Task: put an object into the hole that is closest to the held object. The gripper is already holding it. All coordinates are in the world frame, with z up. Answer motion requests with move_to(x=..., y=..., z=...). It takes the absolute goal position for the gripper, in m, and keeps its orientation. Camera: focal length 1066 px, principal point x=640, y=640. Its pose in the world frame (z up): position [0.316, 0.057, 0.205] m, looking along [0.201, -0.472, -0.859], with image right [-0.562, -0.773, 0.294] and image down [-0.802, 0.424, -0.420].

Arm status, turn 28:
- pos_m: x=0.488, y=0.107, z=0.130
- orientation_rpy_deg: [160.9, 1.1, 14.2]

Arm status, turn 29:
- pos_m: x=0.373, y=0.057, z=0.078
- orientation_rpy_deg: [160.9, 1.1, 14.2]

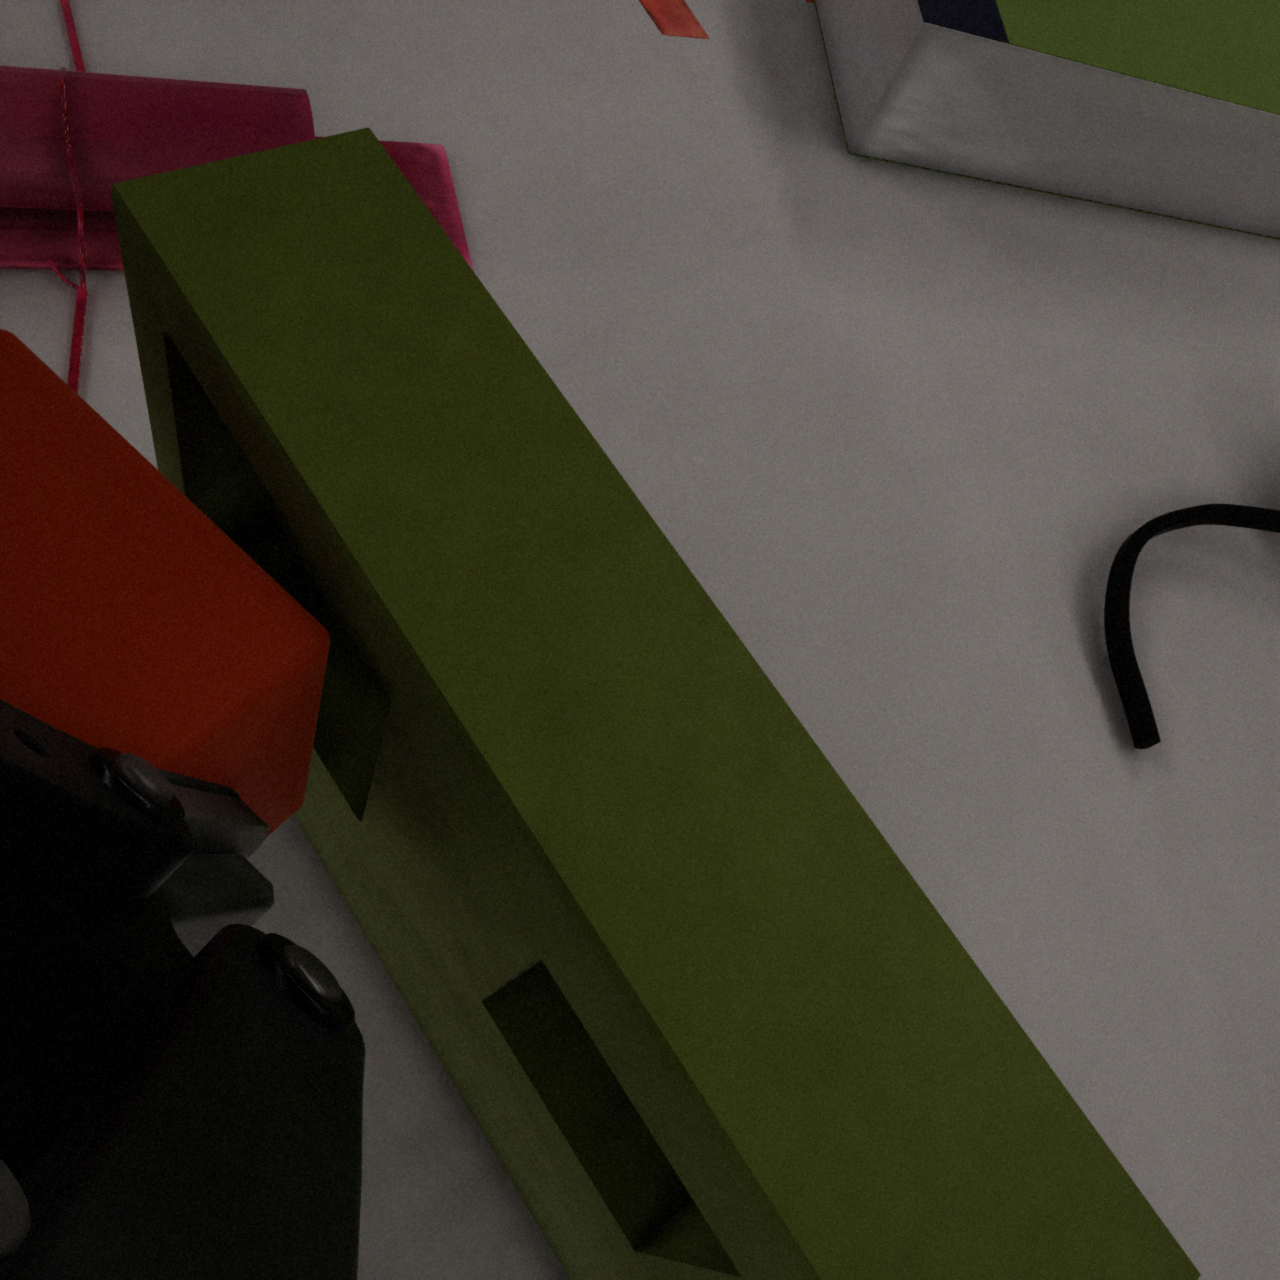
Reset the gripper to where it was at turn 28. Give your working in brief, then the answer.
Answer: Now at x=0.373, y=0.057, z=0.078
Move by x=0.115, y=0.050, z=0.052
x: 0.373 + 0.115 = 0.488
y: 0.057 + 0.050 = 0.107
z: 0.078 + 0.052 = 0.130
Answer: move_to(x=0.488, y=0.107, z=0.130)
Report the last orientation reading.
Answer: [160.9, 1.1, 14.2]
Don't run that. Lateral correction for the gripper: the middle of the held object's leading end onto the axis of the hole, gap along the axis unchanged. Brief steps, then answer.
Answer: Now at x=0.373, y=0.057, z=0.078
Move by x=-0.005, y=0.000, z=-0.004
x: 0.373 - 0.005 = 0.368
y: 0.057 + 0.000 = 0.057
z: 0.078 - 0.004 = 0.074
Answer: move_to(x=0.368, y=0.057, z=0.074)
